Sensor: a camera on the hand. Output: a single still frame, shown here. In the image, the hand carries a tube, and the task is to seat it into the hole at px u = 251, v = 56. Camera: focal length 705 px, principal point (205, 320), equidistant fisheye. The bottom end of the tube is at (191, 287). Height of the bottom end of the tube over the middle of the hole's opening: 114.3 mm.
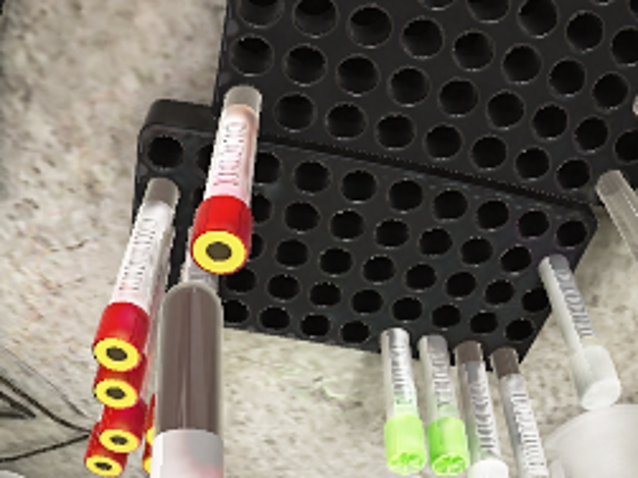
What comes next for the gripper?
Tilt the tube's tail end 7° left and 10° to the near side, pivoting on its leading end. Shift the tube 5.0 mm right and 5.1 mm to the near side. Then slide it straight in.
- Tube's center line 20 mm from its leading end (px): (189, 371)
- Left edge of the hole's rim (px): (231, 52)
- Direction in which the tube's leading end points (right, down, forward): [0.01, -0.81, 0.59]
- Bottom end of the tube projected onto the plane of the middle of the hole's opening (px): (234, 67)
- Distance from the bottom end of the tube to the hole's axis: 7.1 mm
